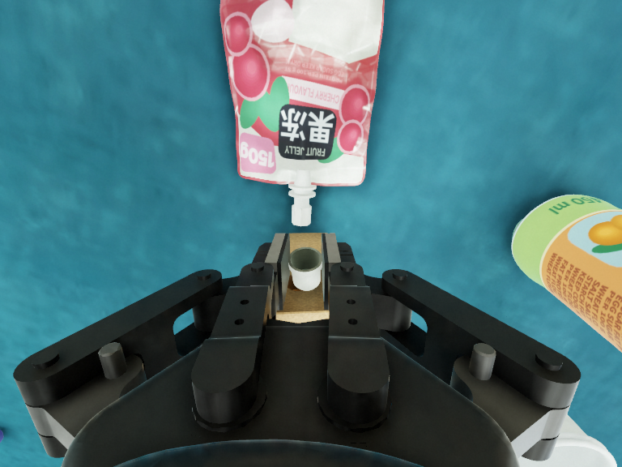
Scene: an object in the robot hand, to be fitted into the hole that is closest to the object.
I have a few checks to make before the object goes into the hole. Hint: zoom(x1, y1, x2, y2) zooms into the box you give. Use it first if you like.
zoom(260, 220, 360, 320)
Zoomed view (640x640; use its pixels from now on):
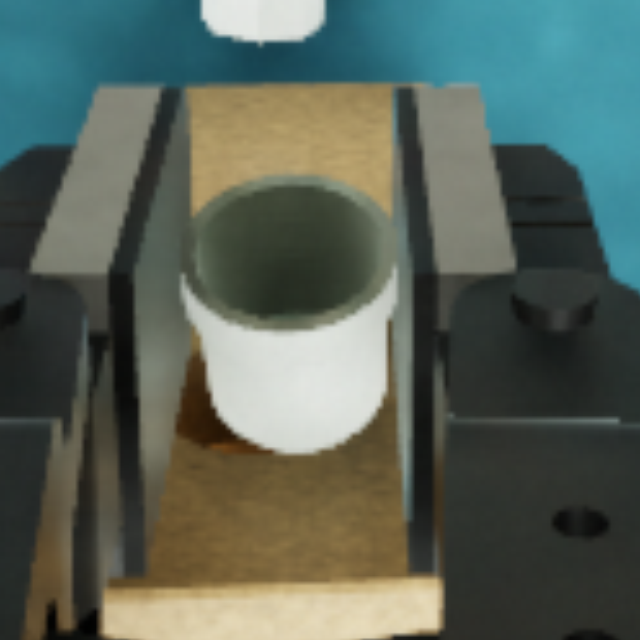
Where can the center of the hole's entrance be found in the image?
[253, 396]
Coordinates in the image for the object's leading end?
[299, 394]
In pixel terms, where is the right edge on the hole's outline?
[355, 398]
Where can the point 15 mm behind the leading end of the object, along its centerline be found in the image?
[290, 266]
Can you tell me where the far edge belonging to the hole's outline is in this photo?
[255, 343]
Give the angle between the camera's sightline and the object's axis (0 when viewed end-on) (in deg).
40°
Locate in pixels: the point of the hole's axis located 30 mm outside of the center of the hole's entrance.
[259, 64]
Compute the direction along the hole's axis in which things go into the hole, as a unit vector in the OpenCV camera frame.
[-0.03, 0.91, 0.40]
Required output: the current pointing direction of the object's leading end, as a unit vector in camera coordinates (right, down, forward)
[0.04, 0.75, 0.65]
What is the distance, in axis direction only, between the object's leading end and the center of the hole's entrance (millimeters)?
1.9 mm
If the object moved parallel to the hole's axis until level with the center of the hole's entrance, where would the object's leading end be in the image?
[298, 414]
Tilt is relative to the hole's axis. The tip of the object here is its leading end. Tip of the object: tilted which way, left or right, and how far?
4° to the right
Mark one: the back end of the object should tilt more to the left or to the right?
right
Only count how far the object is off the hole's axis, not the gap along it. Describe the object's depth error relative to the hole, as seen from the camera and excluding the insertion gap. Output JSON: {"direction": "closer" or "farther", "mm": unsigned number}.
{"direction": "closer", "mm": 2.6}
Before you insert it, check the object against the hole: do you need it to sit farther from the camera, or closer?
Farther
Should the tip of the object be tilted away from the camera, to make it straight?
No
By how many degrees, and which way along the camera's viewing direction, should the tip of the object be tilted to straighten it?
17° toward the camera
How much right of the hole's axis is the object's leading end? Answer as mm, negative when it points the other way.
3.8
